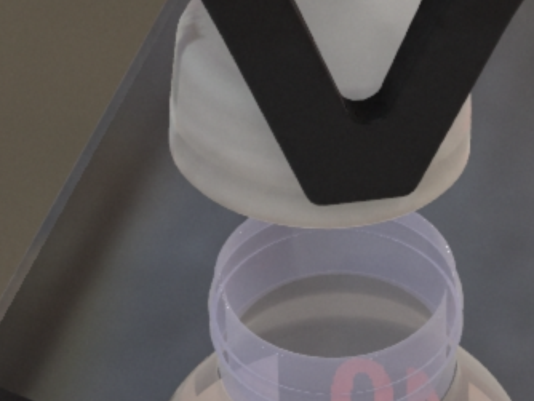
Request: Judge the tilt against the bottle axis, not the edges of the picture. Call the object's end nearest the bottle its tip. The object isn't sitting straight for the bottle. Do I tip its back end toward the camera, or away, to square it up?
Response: Toward
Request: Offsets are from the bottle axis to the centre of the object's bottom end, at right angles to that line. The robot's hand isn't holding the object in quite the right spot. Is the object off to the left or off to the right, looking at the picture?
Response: It's off to the left.
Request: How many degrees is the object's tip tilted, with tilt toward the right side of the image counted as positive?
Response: -3°
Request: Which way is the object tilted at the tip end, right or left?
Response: Left
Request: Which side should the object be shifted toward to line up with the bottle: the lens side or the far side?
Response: the lens side
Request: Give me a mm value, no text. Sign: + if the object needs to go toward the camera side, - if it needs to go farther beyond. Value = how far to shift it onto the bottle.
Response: 2.8
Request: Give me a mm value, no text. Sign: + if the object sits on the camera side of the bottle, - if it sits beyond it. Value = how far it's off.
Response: -2.8
